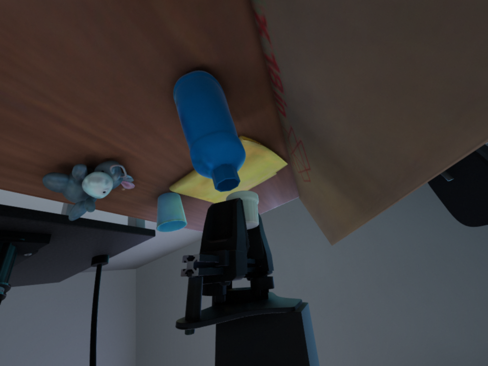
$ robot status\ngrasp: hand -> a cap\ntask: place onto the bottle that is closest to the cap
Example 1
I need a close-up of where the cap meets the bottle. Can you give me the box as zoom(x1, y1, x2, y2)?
zoom(200, 150, 300, 250)
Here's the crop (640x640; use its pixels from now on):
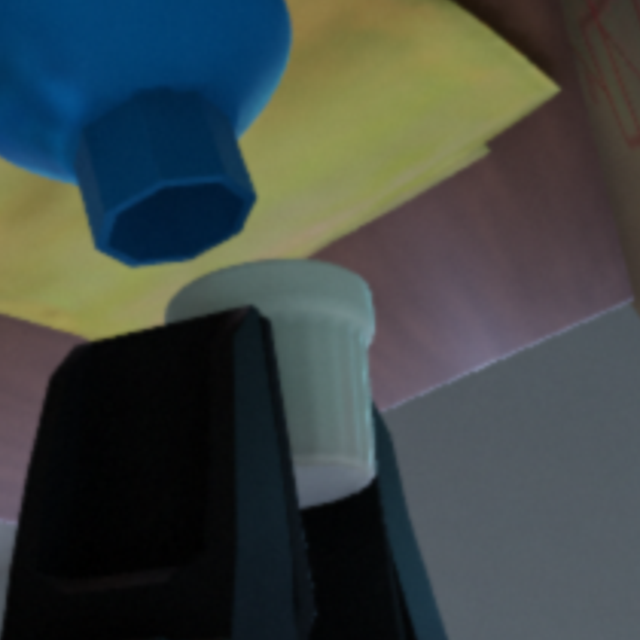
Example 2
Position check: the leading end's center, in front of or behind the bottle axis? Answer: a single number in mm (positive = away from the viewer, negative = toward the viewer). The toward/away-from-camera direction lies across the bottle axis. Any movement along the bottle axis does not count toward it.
+9
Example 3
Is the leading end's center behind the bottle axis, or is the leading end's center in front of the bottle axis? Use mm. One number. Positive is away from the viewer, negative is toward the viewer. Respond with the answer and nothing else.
+9
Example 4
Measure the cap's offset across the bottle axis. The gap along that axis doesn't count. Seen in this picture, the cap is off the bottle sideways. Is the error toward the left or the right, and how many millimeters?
Toward the right, 8 mm
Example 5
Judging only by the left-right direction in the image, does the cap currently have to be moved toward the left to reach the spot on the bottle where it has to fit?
Yes
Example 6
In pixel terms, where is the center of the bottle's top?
(176, 223)
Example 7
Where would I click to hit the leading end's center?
(267, 302)
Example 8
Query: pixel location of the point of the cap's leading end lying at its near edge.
(255, 256)
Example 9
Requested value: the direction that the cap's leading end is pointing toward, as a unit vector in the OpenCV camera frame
[-0.11, -0.87, 0.49]
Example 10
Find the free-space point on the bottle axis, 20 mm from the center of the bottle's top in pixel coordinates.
(221, 369)
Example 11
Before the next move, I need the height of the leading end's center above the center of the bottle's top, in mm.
10
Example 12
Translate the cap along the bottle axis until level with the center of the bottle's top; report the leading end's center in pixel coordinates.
(244, 236)
